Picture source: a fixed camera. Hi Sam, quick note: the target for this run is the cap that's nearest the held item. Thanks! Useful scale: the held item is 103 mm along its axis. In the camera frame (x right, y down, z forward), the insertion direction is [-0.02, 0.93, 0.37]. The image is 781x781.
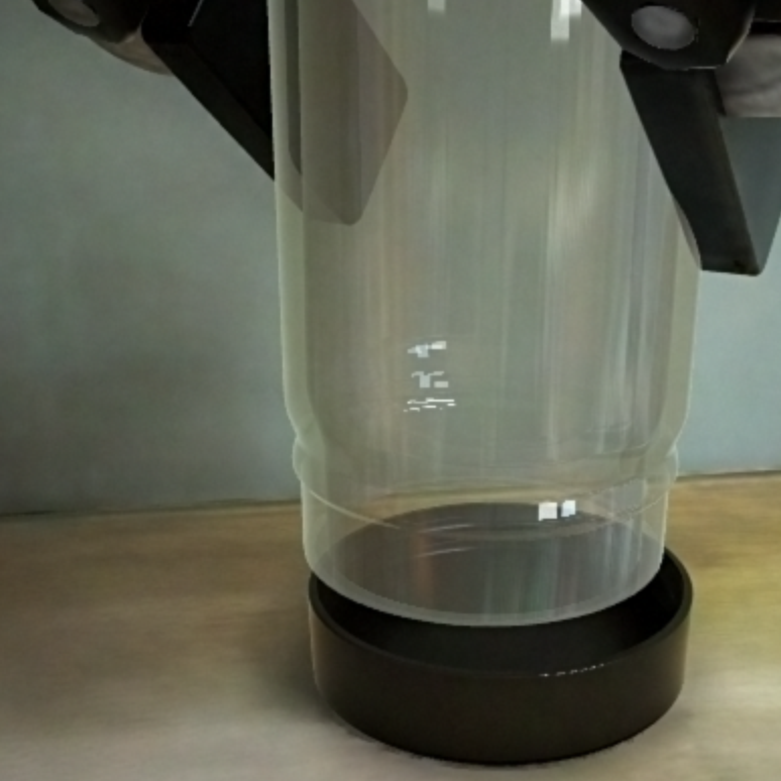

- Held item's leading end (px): (484, 540)
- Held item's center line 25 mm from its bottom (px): (489, 347)
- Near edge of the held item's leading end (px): (481, 627)
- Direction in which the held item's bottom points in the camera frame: [-0.03, 0.93, 0.36]
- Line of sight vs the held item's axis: 65°
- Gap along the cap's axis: 8 mm
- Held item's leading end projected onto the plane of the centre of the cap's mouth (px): (483, 595)
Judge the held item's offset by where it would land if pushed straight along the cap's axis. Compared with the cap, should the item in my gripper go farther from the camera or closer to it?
It should go farther from the camera.
